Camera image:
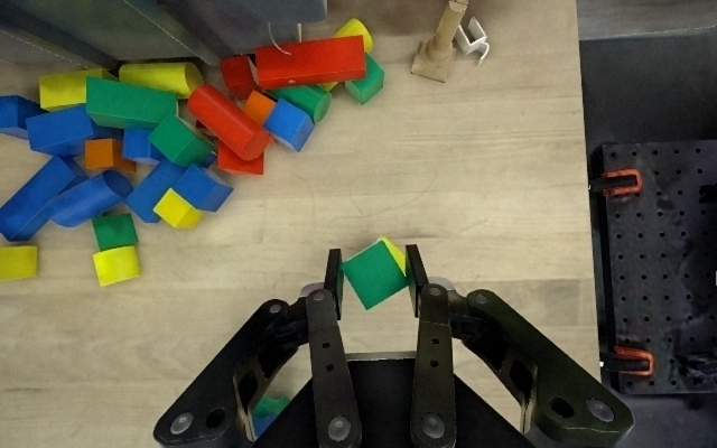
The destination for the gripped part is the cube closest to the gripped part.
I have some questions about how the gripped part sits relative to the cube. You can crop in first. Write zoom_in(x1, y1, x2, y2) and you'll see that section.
zoom_in(290, 180, 430, 320)
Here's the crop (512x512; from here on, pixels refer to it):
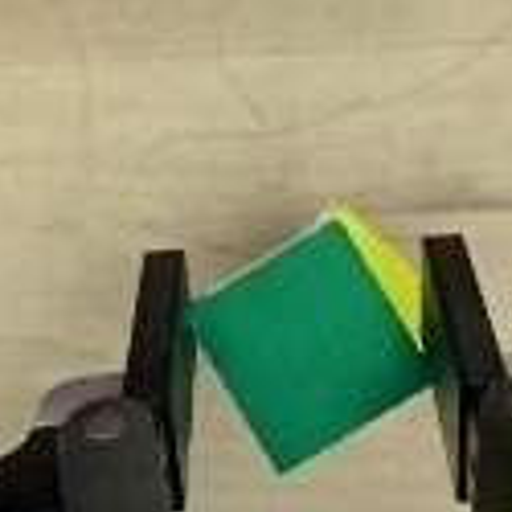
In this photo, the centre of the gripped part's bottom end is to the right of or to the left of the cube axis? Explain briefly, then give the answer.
Leading end at (307, 323), cube at (349, 307)
Gap along the axis ≈ 12.7 mm
Pushed straight on, it lands at (305, 315)
Its miss has a component of 43.9 px to the left
Scale that way ≈ 5.1 px/mm
Offset = 43.9 / 5.1 = 8.6 mm
Answer: left
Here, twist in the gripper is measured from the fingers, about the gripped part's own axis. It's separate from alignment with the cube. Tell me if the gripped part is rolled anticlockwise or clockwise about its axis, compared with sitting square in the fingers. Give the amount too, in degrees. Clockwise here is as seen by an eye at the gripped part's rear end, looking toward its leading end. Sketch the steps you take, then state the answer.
Across its leading end, its midline runs from (239, 364) to (374, 282)
Square in the fingers, that would run from (228, 327) to (385, 319)
So it's rolled about 28° anticlockwise
Answer: 28 degrees anticlockwise
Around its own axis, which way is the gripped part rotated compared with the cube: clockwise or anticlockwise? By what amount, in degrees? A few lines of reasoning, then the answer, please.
Across its leading end, its midline runs from (239, 364) to (374, 282)
Matched to the cube, that would run from (253, 381) to (360, 265)
So it's rolled about 16° clockwise
Answer: 16 degrees clockwise
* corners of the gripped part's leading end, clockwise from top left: (198, 295), (332, 213), (416, 352), (281, 433)
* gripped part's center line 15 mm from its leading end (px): (308, 334)
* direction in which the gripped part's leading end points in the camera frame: [0.04, 0.04, 1.00]
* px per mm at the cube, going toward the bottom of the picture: 5.1
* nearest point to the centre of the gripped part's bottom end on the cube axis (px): (353, 314)
